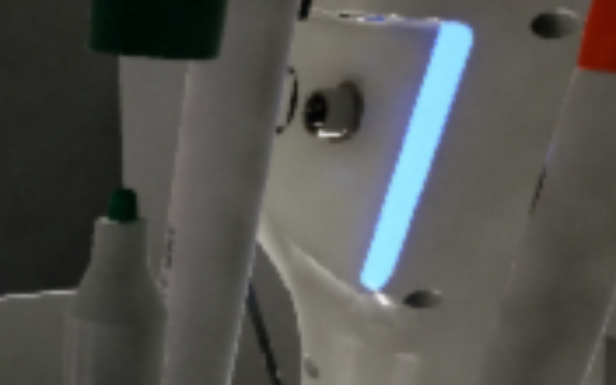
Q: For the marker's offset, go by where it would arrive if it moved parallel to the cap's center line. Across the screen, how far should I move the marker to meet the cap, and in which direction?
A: 2 mm to the right
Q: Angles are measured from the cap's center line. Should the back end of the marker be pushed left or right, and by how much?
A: Left, 3°
